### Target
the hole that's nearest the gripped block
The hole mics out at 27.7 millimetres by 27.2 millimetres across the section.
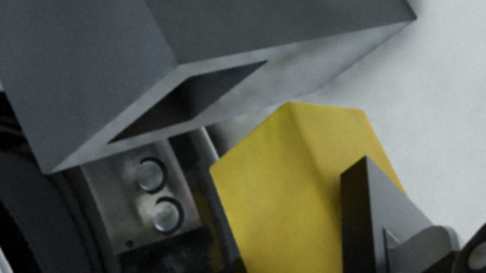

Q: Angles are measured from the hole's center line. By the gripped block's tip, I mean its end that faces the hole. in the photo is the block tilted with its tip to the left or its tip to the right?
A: right
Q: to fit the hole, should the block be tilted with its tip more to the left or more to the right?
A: left
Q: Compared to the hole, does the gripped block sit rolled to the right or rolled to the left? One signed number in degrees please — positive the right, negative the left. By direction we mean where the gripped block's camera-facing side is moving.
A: 0
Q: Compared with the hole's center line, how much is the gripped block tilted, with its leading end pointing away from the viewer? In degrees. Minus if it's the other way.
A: +15
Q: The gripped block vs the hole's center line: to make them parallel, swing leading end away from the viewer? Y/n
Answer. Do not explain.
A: No
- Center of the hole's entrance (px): (190, 100)
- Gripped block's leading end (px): (287, 136)
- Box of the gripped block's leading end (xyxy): [206, 98, 364, 168]
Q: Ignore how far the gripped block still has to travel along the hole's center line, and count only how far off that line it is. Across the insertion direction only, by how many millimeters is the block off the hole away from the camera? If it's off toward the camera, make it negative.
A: +10.8 mm
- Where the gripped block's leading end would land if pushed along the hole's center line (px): (253, 77)
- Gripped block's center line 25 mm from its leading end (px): (333, 241)
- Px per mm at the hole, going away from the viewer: 1.0
